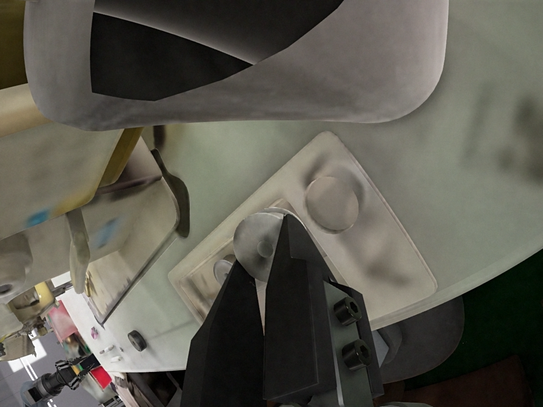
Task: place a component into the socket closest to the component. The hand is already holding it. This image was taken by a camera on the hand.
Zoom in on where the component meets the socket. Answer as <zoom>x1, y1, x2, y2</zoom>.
<zoom>220, 150, 380, 310</zoom>
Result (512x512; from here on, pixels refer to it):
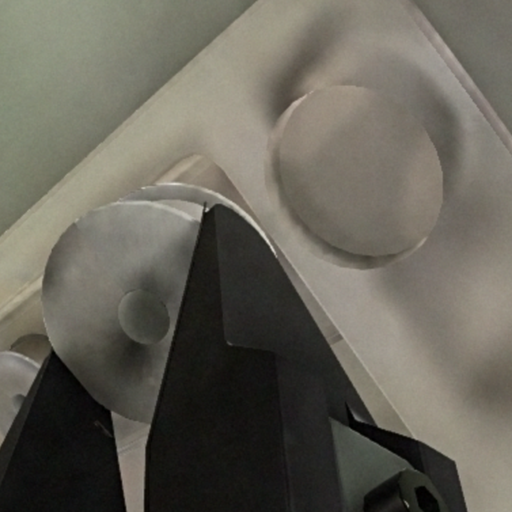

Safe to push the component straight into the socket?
Not yet. Swing the component's tail end 7.0° left and 7.2° down in the image, pivoting on its leading end. Move the component 8.5 mm right and 5.0 mm up in the image. Then guide it straight in.

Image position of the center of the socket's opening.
(350, 180)

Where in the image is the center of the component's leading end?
(181, 288)

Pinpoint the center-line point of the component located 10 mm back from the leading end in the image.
(145, 316)

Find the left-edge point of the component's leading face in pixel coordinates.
(86, 267)

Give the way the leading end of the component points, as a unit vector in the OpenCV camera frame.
[0.41, -0.18, 0.89]

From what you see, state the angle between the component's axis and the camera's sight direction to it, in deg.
29.4

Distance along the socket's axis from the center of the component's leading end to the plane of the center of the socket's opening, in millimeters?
33.0 mm

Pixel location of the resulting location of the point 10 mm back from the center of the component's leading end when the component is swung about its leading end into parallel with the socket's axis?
(135, 324)

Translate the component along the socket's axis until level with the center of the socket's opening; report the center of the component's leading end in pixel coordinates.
(294, 202)
